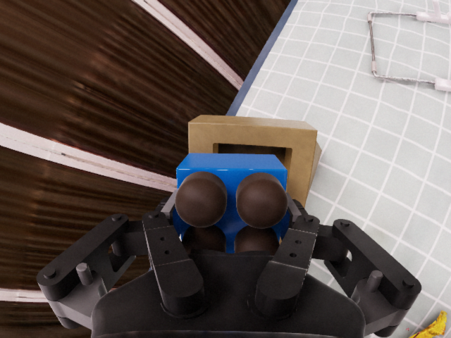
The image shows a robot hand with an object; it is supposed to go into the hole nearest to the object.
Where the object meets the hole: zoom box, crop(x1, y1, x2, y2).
crop(130, 90, 320, 280)
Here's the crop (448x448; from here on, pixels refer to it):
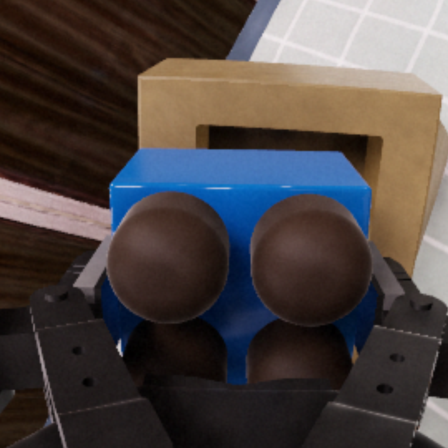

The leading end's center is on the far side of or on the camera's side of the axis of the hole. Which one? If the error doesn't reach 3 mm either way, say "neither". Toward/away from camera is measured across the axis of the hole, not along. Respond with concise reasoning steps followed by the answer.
Leading end at (238, 245), hole at (283, 216)
Gap along the axis ≈ 23.2 mm
Pushed straight in, it lands at (244, 215)
Its miss has a component of 3.5 px away from the camera
Scale that way ≈ 2.59 px/mm
Offset = 3.5 / 2.59 = 1.4 mm
=> neither

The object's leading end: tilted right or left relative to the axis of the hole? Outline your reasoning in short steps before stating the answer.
Leading end at (238, 245)
50 mm back along its center line: (238, 329)
If it were straight, that would be at (218, 343)
The difference has a component of 17.8 px right
At about 4.36 px/mm, that's 17.8 / 4.36 = 4.1 mm
Its back end leans asin(4.1 / 50) = 5° that way, so its leading end points left
=> left

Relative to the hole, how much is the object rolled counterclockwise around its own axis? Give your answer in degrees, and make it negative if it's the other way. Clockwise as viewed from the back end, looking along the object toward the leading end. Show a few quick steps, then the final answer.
Across its leading end, its midline runs from (141, 243) to (336, 247)
Matched to the hole, that would run from (141, 241) to (335, 248)
So it's rolled about 1° counterclockwise
=> 1

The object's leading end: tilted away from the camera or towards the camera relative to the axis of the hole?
away

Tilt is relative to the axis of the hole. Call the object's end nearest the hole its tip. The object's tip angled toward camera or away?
away
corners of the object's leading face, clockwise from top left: (137, 147), (343, 151), (327, 330), (146, 326)
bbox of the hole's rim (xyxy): [194, 124, 383, 297]
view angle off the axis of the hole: 24°
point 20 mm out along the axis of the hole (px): (283, 242)
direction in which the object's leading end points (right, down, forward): [0.03, -0.28, 0.96]
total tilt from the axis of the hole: 7°
